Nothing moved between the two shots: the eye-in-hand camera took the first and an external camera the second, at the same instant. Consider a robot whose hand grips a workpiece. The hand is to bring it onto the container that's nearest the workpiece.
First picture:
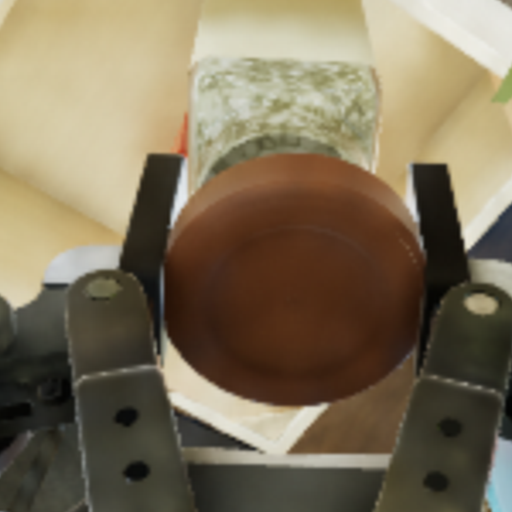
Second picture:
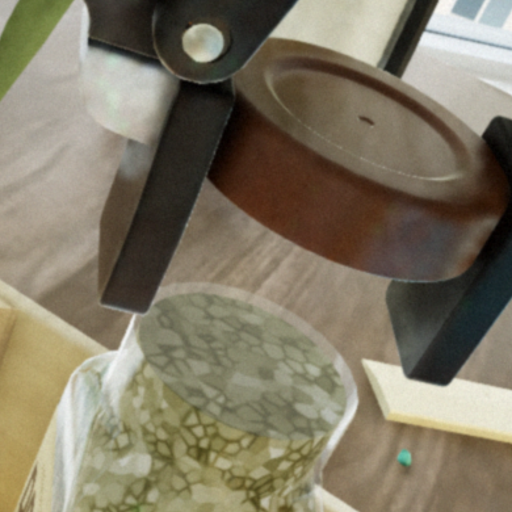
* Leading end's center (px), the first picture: (294, 266)
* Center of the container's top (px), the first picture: (282, 214)
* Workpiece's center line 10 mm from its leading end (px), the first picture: (294, 299)
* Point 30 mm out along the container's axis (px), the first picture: (281, 300)
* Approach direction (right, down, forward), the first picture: [0.00, -0.47, 0.88]
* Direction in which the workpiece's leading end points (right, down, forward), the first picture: [0.00, -0.48, 0.88]
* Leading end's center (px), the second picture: (332, 186)
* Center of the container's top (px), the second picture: (249, 355)
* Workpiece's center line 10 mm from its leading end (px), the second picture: (363, 126)
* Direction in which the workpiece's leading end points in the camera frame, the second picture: [-0.39, 0.74, 0.55]
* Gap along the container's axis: 2.78 cm
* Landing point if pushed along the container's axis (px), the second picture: (257, 335)
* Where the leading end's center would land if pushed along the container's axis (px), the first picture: (293, 188)
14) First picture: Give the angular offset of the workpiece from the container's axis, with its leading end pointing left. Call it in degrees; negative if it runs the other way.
0
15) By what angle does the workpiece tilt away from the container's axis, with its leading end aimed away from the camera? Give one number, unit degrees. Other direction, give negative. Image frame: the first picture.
-1
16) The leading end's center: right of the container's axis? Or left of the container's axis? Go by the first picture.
Right
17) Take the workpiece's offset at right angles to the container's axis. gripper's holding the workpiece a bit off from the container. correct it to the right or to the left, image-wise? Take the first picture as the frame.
to the left
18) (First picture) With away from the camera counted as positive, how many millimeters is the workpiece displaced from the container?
-5.7 mm
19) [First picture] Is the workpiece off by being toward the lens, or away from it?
Toward the lens, 5.7 mm.
